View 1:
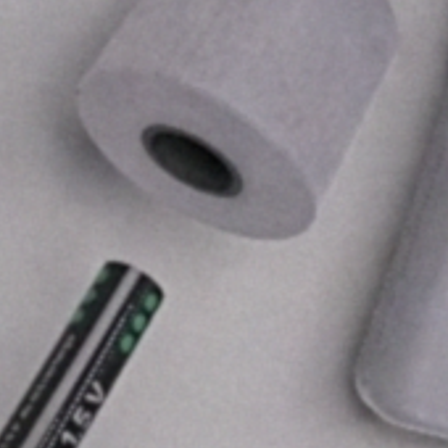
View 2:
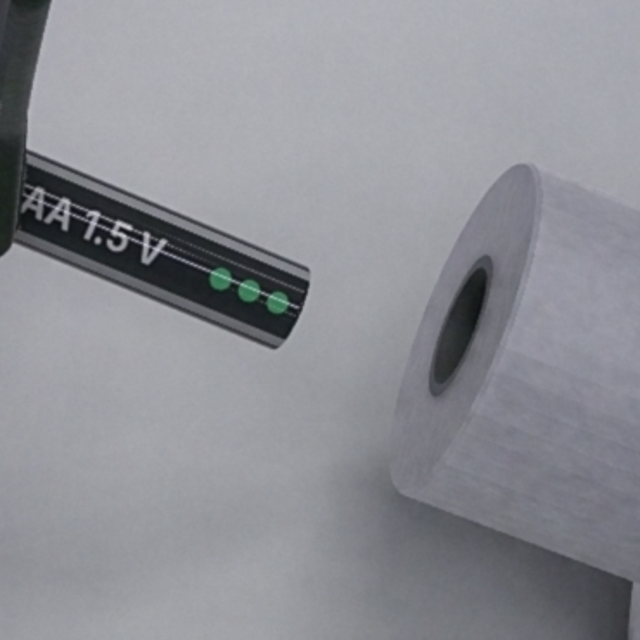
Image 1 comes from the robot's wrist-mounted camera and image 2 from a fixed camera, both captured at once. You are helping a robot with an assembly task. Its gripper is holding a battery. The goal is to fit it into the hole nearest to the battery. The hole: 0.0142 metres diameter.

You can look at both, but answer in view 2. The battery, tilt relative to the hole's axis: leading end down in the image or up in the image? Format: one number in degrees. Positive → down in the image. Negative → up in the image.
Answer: 1
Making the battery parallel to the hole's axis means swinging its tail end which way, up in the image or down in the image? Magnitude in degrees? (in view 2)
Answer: down, 1 degree
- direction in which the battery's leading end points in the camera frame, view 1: [0.48, -0.74, 0.46]
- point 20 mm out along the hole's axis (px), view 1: [123, 272]
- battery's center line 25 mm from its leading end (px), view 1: [48, 423]
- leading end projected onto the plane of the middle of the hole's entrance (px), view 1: [194, 181]
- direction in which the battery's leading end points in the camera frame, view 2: [0.90, 0.39, 0.22]
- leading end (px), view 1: [135, 278]
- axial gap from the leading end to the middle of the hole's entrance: 18.1 mm
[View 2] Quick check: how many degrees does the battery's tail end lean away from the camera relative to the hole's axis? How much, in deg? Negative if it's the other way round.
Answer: -3
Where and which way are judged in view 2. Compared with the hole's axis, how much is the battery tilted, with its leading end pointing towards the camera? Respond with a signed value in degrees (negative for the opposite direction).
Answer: -3
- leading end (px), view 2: [294, 310]
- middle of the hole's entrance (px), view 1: [191, 162]
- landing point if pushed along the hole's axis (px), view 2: [439, 366]
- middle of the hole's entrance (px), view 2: [460, 325]
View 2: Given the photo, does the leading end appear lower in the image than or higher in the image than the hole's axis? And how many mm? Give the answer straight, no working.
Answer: lower, 5.2 mm
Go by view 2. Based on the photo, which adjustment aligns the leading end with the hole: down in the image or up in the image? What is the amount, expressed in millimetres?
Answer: up, 5.2 mm
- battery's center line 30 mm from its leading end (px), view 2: [51, 208]
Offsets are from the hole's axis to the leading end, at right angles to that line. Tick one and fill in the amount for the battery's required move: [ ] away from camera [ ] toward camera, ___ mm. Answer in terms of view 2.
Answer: Toward camera, 2.3 mm
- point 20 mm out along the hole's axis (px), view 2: [298, 262]
